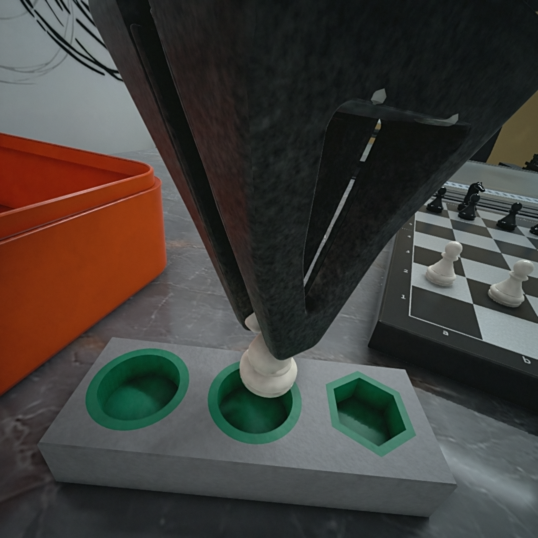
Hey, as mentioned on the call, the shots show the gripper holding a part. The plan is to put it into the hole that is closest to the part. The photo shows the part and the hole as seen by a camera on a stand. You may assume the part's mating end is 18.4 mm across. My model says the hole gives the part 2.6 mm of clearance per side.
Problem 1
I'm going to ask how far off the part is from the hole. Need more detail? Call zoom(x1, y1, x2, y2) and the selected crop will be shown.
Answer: zoom(210, 310, 350, 450)
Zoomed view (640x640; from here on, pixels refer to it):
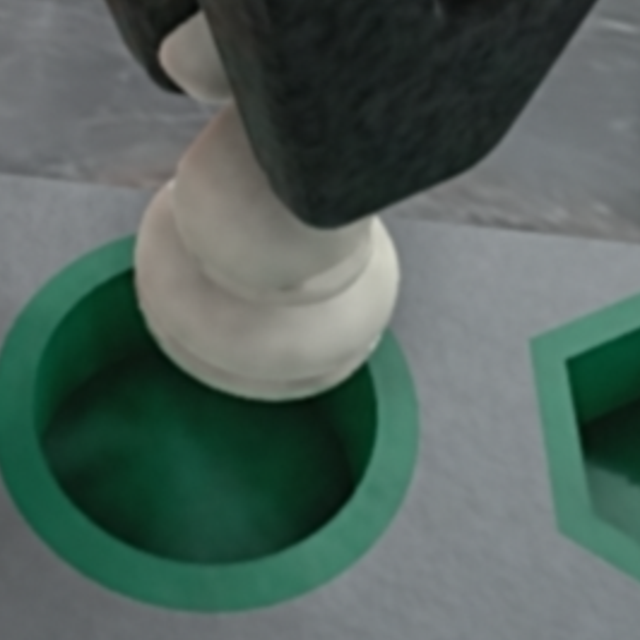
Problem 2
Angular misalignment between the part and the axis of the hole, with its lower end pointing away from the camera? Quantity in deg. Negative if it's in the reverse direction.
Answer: -3
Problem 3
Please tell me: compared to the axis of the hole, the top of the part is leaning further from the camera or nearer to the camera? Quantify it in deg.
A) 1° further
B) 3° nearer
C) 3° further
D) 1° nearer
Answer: C
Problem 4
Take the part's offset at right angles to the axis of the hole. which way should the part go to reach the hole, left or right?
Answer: left
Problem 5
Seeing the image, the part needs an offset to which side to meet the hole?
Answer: The left
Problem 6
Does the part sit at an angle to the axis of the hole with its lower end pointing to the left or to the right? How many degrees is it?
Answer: left, 3°
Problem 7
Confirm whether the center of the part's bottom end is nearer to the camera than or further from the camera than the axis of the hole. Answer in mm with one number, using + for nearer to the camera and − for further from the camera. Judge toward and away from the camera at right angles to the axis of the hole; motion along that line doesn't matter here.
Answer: -6
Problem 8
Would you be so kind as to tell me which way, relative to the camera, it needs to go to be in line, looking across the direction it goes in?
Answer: Toward the camera
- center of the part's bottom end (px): (258, 299)
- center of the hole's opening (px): (207, 393)
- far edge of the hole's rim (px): (230, 258)
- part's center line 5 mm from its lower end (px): (270, 249)
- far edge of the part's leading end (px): (270, 210)
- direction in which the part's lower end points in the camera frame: [-0.17, 0.87, 0.47]
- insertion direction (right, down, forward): [-0.12, 0.85, 0.51]
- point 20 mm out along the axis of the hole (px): (237, 187)
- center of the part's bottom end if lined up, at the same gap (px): (211, 364)
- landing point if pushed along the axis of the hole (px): (253, 328)
